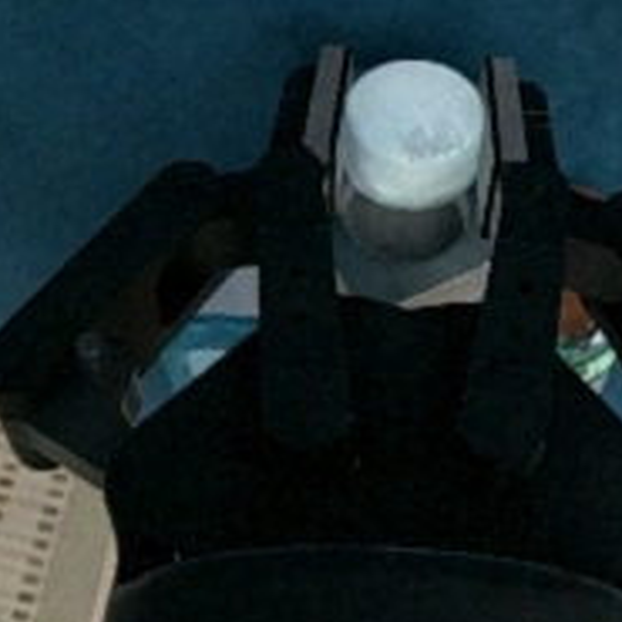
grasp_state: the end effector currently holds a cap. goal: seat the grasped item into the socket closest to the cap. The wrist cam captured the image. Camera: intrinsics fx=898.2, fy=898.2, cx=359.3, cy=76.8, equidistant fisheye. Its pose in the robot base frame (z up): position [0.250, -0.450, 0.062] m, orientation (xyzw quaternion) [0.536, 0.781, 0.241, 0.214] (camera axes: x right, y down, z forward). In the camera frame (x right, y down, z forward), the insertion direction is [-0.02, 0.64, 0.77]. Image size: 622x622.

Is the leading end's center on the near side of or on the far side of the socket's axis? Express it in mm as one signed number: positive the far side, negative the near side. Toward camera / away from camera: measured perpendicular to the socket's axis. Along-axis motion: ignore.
-0.2
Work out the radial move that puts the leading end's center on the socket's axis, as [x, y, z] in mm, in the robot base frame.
[0.0, -0.1, -0.2]
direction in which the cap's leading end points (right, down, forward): [-0.01, 0.70, 0.71]
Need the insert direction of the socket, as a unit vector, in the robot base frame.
[0.93, 0.30, -0.22]
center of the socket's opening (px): [405, 206]
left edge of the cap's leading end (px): [343, 149]
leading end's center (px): [410, 156]
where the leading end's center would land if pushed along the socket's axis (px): [405, 207]
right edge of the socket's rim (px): [468, 213]
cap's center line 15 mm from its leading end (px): [414, 111]
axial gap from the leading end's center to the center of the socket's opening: 21.9 mm
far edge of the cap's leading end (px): [416, 106]
